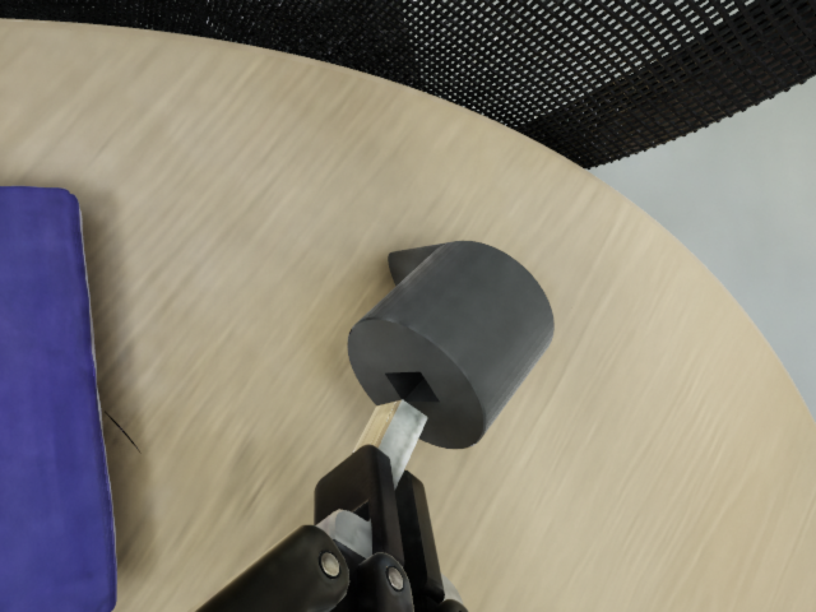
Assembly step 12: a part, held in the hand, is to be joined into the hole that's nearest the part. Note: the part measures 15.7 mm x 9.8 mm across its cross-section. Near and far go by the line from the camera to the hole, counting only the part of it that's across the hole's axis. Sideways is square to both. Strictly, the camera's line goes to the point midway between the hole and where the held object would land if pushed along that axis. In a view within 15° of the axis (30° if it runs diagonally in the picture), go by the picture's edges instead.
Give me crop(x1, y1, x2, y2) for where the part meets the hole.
crop(330, 340, 470, 480)
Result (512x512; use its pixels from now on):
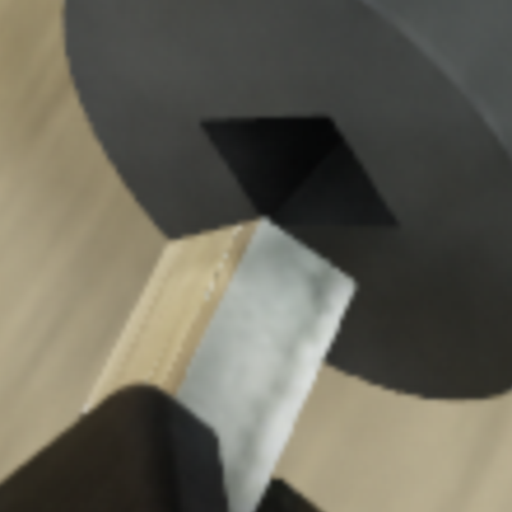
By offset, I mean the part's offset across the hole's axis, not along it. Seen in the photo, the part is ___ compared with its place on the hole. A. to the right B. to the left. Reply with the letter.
A
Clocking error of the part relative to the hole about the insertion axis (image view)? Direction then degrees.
CCW 12 deg
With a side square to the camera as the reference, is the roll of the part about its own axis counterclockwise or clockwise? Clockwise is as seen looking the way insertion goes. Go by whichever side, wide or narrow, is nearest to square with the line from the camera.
clockwise
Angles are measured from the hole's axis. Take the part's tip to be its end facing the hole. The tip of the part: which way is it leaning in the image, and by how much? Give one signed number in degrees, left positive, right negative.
15°
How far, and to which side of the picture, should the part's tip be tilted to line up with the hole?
15° to the right
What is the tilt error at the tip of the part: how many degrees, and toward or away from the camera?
6° toward the camera
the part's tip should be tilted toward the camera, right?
no
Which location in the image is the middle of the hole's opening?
(296, 172)
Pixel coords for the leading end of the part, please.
(261, 258)
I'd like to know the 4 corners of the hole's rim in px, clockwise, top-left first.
(197, 120), (332, 114), (401, 227), (263, 224)
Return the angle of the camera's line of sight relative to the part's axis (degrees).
68°
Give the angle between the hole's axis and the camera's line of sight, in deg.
60°
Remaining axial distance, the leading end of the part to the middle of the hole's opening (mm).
8.3 mm
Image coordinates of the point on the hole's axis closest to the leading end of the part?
(238, 238)
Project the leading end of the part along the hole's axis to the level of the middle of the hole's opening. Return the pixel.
(319, 192)
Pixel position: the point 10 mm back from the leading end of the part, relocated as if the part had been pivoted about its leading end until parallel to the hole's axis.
(187, 344)
